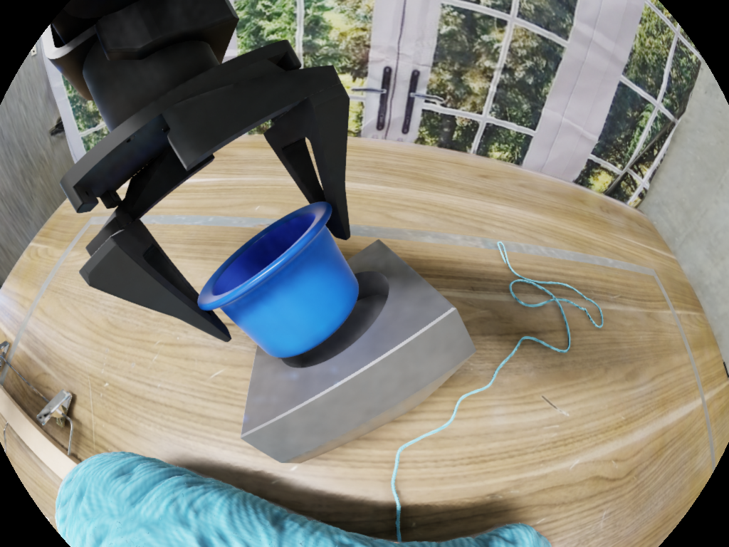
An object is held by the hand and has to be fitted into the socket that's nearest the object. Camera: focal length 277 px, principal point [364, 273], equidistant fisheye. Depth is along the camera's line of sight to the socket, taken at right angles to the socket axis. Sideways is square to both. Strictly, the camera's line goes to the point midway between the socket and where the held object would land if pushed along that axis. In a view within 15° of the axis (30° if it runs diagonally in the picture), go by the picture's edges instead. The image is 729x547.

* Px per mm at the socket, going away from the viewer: 0.8

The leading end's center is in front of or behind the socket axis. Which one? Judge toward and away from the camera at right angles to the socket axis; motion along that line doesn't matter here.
Behind
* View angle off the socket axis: 64.2 deg

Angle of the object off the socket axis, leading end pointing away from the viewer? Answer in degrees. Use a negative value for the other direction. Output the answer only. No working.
5.2

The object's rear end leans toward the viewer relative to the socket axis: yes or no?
Yes
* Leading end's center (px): [309, 313]
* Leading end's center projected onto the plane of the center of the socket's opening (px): [312, 317]
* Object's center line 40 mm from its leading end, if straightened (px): [263, 257]
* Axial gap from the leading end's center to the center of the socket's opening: 3.4 mm

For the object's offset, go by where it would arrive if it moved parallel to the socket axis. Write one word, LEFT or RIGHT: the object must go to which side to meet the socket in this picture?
RIGHT

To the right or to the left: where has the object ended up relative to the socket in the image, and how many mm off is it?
To the left, 8.3 mm

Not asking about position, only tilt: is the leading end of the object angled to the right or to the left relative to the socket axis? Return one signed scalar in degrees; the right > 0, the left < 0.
-1.5

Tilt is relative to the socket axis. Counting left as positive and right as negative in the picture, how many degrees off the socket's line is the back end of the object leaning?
-1.5°
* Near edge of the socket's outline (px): [356, 340]
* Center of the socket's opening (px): [330, 314]
